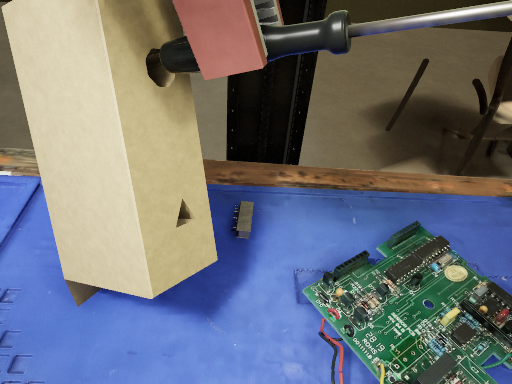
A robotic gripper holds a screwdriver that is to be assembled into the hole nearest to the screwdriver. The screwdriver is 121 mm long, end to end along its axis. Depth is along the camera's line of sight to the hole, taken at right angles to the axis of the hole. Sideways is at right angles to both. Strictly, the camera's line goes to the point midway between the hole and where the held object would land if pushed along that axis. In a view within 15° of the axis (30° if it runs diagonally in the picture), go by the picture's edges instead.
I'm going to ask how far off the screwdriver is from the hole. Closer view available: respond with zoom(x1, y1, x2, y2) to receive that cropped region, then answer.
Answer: zoom(100, 0, 200, 100)
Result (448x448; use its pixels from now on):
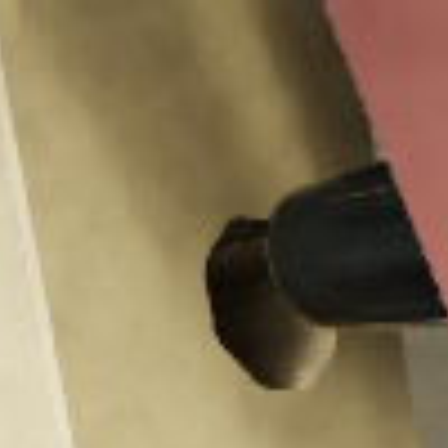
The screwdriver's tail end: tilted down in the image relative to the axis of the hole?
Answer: yes
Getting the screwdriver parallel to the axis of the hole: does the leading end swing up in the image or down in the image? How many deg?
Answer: down, 6°
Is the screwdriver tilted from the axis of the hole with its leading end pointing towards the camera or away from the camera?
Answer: towards
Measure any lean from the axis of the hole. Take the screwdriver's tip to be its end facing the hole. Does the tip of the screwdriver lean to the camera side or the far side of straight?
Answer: It leans to the camera side, by 8°.
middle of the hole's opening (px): (272, 304)
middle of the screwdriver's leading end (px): (295, 261)
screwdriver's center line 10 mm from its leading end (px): (411, 244)
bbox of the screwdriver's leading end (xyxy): [254, 192, 334, 328]
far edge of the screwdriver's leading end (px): (330, 251)
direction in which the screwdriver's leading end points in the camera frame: [-0.92, -0.02, 0.40]
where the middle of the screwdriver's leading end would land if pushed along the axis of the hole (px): (261, 270)
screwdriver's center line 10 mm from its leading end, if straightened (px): (395, 232)
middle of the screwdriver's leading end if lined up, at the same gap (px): (306, 295)
